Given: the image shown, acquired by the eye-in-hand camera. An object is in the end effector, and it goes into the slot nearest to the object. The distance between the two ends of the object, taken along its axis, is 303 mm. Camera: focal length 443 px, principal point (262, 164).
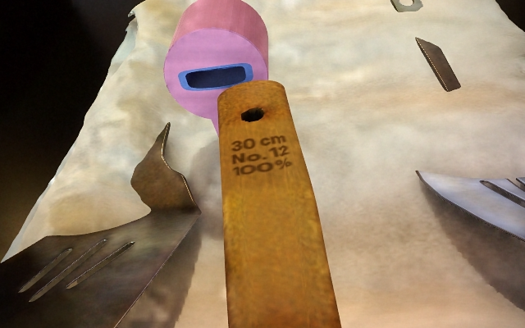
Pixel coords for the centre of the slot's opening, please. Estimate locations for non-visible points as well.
(216, 78)
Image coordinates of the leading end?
(250, 89)
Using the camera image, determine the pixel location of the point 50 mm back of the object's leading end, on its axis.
(266, 190)
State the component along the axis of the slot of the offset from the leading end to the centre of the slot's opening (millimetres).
19.7 mm
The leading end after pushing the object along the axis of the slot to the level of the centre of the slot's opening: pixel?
(251, 61)
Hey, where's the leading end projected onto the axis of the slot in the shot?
(211, 107)
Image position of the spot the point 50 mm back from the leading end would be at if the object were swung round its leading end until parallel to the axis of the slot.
(244, 196)
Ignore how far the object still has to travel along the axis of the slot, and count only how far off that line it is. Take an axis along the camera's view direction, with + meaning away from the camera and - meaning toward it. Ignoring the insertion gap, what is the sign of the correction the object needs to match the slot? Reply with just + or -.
+
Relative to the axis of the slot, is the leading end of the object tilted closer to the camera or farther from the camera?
farther
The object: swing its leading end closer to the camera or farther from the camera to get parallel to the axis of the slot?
closer
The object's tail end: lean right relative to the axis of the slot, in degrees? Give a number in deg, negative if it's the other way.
6
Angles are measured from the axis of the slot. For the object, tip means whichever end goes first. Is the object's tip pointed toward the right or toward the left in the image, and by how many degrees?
Toward the left, 6°
